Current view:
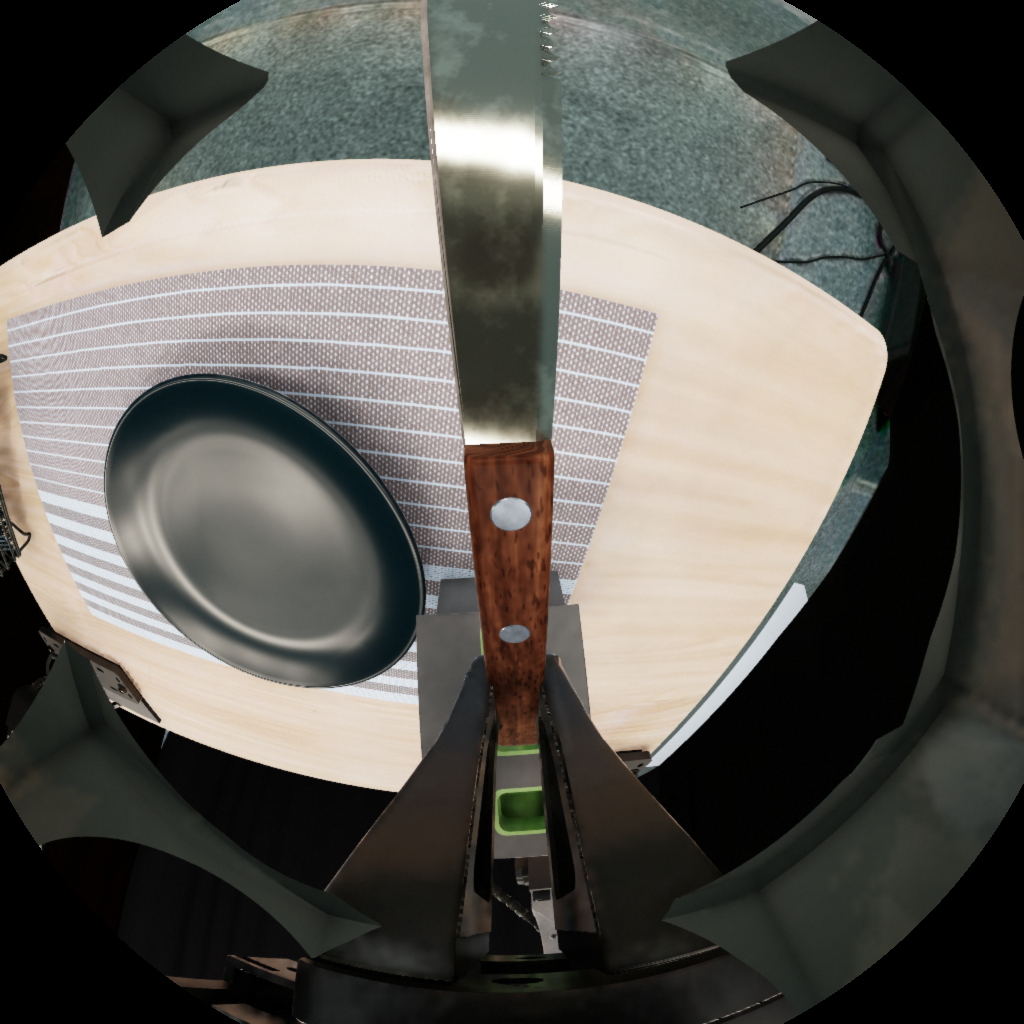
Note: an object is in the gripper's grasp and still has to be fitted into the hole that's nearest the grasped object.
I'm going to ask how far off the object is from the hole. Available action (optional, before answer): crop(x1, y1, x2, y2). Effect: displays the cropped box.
crop(460, 620, 680, 840)
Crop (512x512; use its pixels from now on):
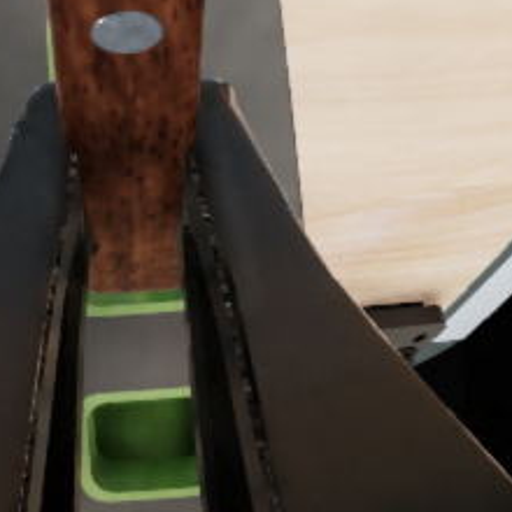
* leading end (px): [133, 261]
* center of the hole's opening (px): [136, 254]
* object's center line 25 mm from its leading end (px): [131, 185]
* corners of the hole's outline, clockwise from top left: [70, 208], [194, 199], [202, 298], [77, 307]
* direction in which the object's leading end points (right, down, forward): [0.02, 0.80, 0.60]
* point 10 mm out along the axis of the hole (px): [135, 261]
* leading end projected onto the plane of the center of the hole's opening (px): [134, 244]
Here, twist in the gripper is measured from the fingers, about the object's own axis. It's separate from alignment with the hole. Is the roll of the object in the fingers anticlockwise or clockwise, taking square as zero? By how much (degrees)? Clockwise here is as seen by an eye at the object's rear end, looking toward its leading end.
anticlockwise, 1 deg
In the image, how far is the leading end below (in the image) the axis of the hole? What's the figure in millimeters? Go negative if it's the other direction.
-1.8
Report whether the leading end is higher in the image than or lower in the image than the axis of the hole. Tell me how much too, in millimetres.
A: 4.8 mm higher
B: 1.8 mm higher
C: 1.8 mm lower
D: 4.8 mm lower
B
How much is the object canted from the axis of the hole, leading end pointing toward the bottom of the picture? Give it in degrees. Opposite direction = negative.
28
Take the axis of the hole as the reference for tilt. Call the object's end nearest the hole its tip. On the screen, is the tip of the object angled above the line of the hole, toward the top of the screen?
No
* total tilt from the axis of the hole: 28 deg
